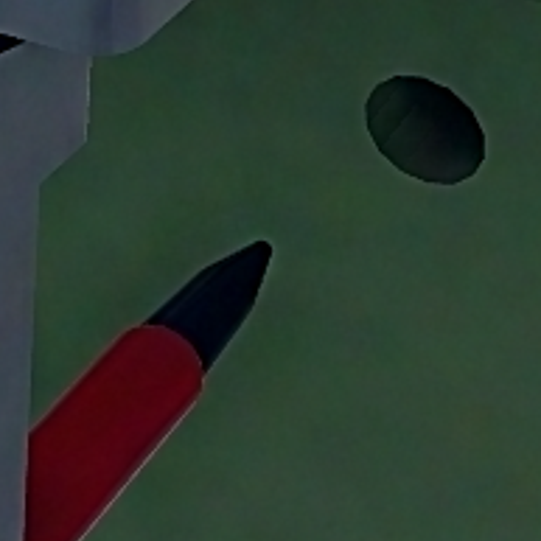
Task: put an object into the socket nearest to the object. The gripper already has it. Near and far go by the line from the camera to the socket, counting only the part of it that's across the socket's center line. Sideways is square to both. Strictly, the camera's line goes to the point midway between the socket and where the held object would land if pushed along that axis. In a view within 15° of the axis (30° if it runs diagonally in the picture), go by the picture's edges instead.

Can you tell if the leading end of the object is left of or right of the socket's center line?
Left
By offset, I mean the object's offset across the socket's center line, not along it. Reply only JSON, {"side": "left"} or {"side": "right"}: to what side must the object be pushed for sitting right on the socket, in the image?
{"side": "right"}
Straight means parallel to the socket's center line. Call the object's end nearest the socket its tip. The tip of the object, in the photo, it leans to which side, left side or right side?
right
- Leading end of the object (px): [263, 248]
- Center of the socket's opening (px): [424, 130]
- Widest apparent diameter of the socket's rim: 131 px
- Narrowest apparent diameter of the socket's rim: 93 px
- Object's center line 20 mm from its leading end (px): [95, 438]
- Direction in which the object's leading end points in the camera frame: [0.35, -0.51, 0.79]
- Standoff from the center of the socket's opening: 14.3 mm
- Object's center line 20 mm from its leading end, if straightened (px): [103, 449]
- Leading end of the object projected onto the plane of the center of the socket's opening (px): [367, 118]
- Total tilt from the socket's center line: 2.2°
